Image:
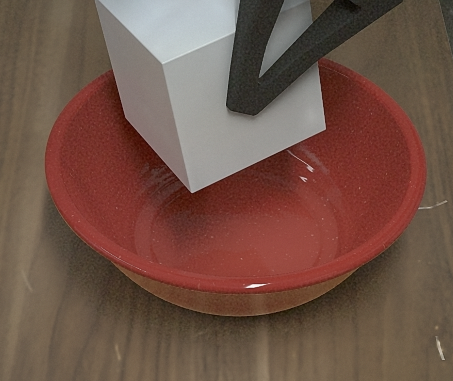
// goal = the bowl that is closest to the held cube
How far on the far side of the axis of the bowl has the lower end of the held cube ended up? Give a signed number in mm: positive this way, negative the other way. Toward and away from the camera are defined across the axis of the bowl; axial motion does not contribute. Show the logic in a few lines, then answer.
Lower end at [223, 123], bowl at [236, 150]
Gap along the axis ≈ 6.9 mm
Pushed straight in, it lands at [223, 136]
Its miss has a component of 14.8 px to the far side
Scale that way ≈ 1.48 px/mm
Offset = 14.8 / 1.48 = 10.0 mm
=> 10.0
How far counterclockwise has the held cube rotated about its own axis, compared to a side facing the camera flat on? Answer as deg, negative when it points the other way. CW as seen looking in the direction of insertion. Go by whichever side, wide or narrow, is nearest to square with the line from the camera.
22
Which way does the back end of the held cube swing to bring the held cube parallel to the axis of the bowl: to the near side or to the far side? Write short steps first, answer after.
If it were straight, the held cube would be seen about 51° from end-on
It's seen about 53° from end-on
Its back end leans 53 - 51 = 2° to the far side, so its lower end points to the near side
=> Near side
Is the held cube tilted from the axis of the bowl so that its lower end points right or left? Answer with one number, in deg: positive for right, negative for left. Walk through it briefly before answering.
Lower end at [223, 123]
50 mm back along its center line: [204, 27]
If it were straight, that would be at [222, 28]
The difference has a component of 17.8 px left
At about 2.45 px/mm, that's 17.8 / 2.45 = 7.3 mm
Its back end leans asin(7.3 / 50) = 8° that way, so its lower end points right
=> 8
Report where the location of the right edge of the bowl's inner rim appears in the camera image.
[411, 149]
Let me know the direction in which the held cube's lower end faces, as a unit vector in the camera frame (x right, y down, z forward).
[0.14, 0.75, 0.65]
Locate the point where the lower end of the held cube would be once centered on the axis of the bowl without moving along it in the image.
[236, 138]
